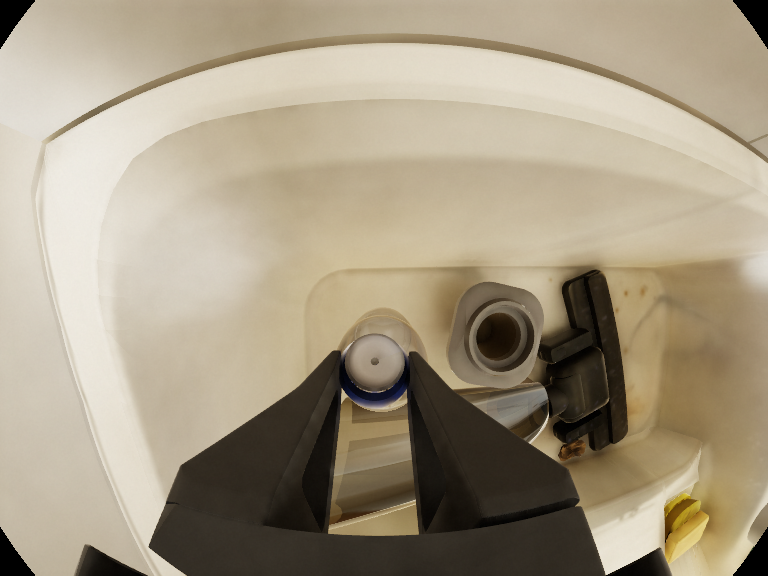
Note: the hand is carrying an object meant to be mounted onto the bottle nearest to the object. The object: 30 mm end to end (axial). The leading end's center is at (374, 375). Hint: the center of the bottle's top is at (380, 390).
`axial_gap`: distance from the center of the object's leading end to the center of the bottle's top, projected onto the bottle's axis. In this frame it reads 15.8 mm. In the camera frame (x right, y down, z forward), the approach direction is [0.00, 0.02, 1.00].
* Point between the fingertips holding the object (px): (374, 363)
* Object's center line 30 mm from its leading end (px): (374, 361)
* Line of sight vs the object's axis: 8 degrees
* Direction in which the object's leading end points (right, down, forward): [-0.03, 0.42, 0.91]
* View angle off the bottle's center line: 18 degrees
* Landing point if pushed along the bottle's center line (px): (375, 366)

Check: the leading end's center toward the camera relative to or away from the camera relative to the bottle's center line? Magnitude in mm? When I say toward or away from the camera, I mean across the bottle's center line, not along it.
Toward, 10.9 mm

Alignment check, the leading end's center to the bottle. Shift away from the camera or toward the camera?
Away

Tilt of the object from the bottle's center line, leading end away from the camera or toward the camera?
Away

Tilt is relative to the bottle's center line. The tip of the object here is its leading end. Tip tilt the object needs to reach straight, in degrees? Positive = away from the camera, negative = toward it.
-23°
